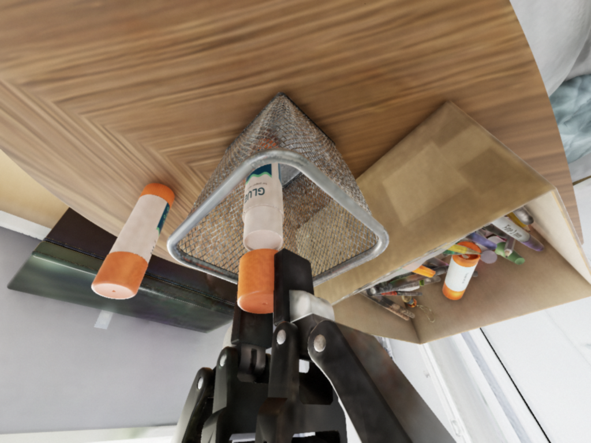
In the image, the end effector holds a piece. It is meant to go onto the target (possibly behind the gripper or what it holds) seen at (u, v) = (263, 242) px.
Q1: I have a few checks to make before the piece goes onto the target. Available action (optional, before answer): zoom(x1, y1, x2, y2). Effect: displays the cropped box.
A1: zoom(220, 200, 340, 320)
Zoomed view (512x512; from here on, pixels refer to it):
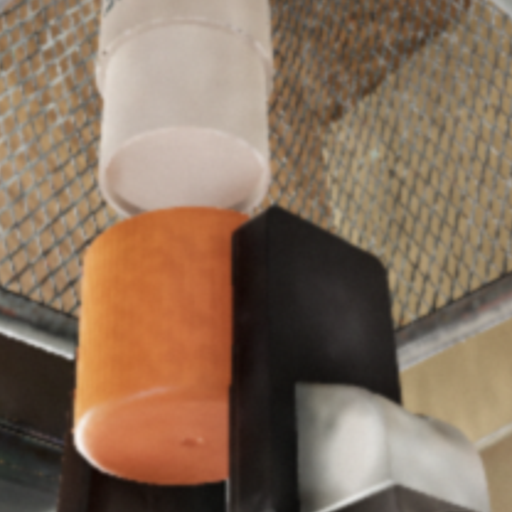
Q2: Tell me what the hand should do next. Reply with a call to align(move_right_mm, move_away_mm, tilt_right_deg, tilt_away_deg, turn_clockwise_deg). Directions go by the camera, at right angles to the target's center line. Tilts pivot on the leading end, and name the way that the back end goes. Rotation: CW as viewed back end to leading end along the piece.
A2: align(-0.8, -2.2, -1, -1, 0)
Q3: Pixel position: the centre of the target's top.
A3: (185, 182)
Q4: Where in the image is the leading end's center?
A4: (189, 265)
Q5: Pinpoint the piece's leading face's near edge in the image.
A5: (190, 204)
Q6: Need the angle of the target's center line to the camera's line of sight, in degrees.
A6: 53
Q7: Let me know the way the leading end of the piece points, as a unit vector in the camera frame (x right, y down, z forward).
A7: [-0.09, -0.74, 0.66]
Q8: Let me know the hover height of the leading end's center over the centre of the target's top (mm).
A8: 12.3
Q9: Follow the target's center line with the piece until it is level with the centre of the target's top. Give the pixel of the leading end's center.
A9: (190, 191)
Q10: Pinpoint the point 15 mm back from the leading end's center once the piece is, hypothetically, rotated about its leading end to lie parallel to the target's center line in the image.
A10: (188, 368)
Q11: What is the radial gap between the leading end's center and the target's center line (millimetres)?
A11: 2.4
